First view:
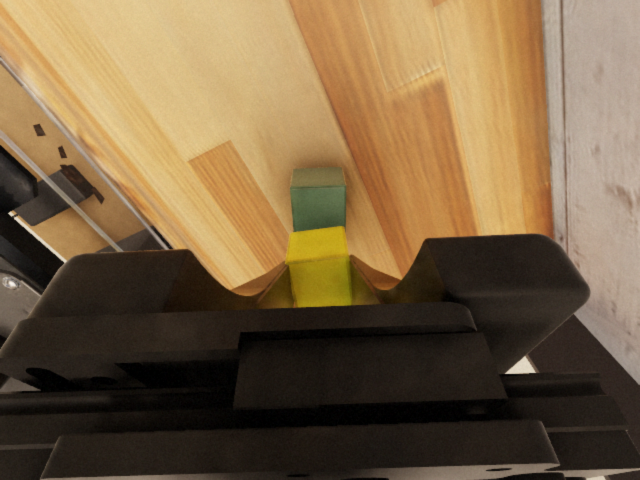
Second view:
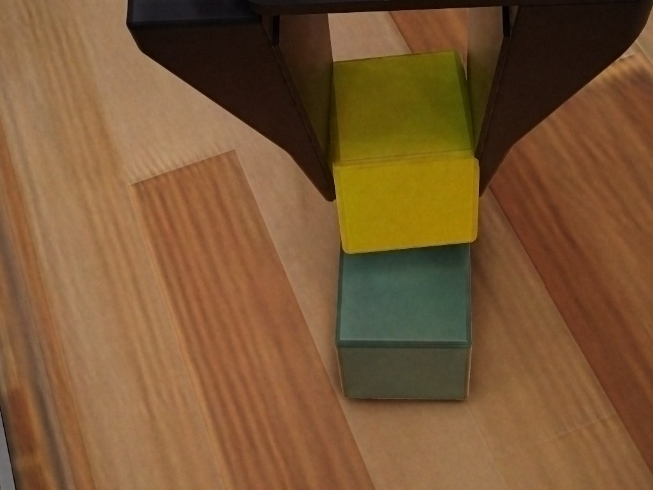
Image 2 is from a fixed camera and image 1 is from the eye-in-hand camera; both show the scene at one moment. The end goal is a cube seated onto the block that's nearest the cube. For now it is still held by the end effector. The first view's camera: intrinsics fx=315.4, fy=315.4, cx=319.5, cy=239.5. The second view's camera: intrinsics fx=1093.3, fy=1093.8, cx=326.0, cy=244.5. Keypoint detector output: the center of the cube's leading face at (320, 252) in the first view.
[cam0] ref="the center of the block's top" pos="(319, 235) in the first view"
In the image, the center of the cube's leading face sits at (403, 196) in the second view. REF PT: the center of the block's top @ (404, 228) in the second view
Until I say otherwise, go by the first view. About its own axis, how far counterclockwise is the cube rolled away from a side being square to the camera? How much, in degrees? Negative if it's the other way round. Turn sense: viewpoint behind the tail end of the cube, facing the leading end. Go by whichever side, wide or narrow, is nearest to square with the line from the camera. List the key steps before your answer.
Across its leading end, its midline runs from (294, 255) to (346, 249)
Square to the camera, that would run from (294, 253) to (347, 252)
So it's rolled about 7° counterclockwise
=> +7
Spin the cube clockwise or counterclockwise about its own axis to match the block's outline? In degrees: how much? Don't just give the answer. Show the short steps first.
Across its leading end, its midline runs from (294, 255) to (346, 249)
Matched to the block, that would run from (294, 253) to (347, 251)
So it's rolled about 6° counterclockwise
=> Clockwise, 6°
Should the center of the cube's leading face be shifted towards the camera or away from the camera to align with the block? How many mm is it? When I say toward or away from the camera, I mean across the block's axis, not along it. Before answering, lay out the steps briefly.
The first view: leading end at (320, 252), block at (319, 235)
The second view: leading end at (403, 196), block at (404, 228)
Let g be the gap along the axis, d the offset away from the first view's camera, and s the offset to the right in the first view
s ≈ 0.2 mm
In the first view it looks 9.3 mm out along the axis: 0.54 g + 0.84 d = 9.3
In the second view it looks 7.0 mm out along the axis: 0.56 g - 0.83 d - 0.04 s = 7.0
Solving: g = 14.8 mm, d = 1.5 mm
=> Towards, 1.5 mm
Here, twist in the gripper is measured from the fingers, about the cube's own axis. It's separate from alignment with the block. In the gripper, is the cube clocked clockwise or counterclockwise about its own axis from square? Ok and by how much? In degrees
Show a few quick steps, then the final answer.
Across its leading end, its midline runs from (294, 255) to (346, 249)
Square in the fingers, that would run from (294, 253) to (347, 251)
So it's rolled about 5° counterclockwise
=> Counterclockwise, 5°
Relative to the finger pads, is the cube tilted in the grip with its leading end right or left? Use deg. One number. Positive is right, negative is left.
0
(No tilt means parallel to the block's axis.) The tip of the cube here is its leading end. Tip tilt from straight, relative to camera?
4° away from the camera.
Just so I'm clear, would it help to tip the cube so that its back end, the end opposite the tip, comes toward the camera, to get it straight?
No
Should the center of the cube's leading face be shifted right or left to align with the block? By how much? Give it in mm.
Left, 0.2 mm
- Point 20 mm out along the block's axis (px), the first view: (320, 255)
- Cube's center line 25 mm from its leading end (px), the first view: (321, 280)
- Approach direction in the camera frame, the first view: [-0.02, -0.55, 0.84]
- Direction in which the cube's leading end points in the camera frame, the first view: [-0.01, -0.49, 0.87]
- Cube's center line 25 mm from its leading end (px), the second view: (399, 118)
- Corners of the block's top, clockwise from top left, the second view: (345, 127), (467, 125), (472, 345), (333, 344)
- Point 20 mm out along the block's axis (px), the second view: (402, 177)
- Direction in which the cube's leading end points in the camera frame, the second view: [0.09, 0.60, 0.79]
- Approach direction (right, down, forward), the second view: [0.08, 0.55, 0.83]
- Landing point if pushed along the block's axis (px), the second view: (405, 234)
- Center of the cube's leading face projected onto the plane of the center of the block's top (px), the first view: (320, 237)
